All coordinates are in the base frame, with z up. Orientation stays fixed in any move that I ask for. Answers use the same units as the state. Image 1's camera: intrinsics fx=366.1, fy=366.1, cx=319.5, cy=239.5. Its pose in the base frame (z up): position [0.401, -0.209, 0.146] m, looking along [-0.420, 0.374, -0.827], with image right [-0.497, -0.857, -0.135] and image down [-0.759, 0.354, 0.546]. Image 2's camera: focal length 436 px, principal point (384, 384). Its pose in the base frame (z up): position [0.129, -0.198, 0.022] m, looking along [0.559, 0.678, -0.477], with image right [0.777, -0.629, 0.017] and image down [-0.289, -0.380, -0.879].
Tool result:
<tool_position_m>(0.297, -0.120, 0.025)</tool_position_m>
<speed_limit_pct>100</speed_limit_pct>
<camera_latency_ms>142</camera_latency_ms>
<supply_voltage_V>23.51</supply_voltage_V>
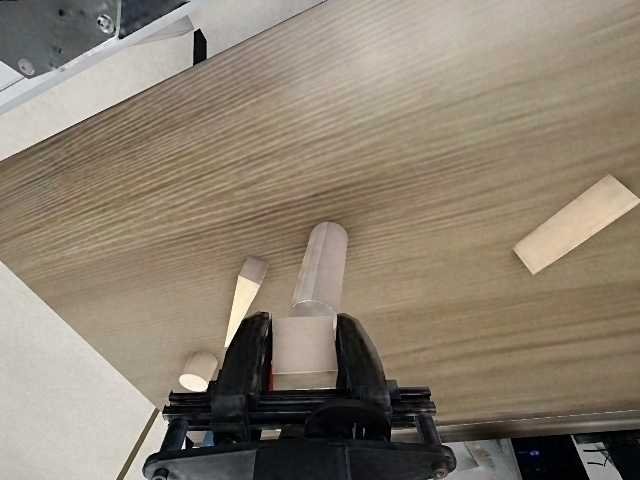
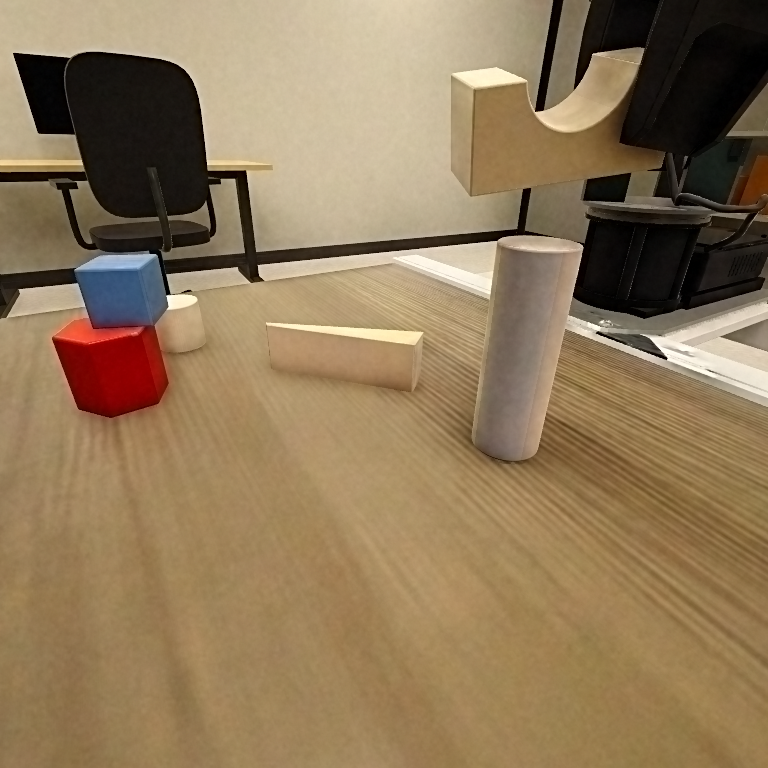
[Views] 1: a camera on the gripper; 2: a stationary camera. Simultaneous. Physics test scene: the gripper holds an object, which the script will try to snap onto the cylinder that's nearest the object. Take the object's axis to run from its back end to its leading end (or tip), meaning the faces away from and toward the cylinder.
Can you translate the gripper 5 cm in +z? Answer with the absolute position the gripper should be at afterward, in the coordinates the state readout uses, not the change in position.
(0.297, -0.120, 0.075)

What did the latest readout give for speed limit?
100%
